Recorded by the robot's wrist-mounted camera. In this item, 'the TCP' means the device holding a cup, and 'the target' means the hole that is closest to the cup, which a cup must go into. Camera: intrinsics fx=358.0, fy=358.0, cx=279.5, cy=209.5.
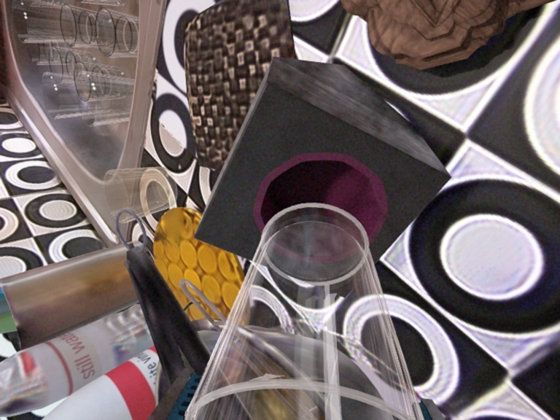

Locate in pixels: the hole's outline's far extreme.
(322, 258)
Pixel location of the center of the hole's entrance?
(320, 213)
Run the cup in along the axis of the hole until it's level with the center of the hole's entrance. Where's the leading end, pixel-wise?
(313, 229)
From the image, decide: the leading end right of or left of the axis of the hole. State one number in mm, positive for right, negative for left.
-4.1
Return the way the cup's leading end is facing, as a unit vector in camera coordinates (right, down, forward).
[0.11, -0.58, 0.81]
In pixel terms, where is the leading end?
(313, 246)
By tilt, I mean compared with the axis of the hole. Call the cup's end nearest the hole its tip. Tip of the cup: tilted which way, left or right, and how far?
4° to the right
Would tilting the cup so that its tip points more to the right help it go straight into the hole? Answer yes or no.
no
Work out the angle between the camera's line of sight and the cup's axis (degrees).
41°
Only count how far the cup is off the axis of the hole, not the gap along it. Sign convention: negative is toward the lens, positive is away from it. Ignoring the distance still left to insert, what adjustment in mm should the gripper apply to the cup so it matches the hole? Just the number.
-10.1
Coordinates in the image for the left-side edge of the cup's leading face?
(261, 247)
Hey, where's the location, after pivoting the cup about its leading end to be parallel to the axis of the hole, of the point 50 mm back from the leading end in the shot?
(318, 332)
